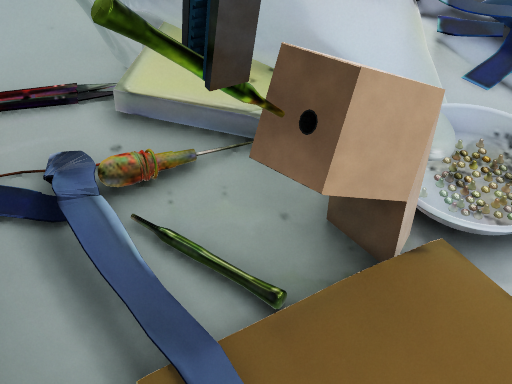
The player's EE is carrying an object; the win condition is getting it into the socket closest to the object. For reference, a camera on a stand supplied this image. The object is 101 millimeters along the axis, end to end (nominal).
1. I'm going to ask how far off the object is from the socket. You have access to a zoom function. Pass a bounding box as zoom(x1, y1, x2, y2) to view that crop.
zoom(220, 50, 330, 160)
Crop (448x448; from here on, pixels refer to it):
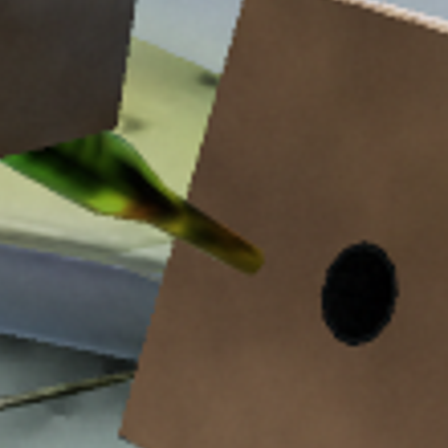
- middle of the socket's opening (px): [359, 293]
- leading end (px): [251, 261]
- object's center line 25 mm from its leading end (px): [106, 176]
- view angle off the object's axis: 41°
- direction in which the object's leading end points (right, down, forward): [0.59, 0.25, 0.77]
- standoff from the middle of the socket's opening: 14.2 mm
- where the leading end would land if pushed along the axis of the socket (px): [345, 278]
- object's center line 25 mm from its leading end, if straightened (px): [71, 228]
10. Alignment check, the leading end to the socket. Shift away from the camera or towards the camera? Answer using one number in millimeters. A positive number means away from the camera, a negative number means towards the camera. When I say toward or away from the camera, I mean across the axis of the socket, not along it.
-2.4
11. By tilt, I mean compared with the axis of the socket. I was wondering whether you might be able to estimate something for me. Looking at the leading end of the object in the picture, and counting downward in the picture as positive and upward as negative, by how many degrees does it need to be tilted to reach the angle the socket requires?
-13°
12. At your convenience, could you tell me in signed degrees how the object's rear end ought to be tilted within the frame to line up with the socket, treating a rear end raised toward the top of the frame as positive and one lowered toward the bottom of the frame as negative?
-13°
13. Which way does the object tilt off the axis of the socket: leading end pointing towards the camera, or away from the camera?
away
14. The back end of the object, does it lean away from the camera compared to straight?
No
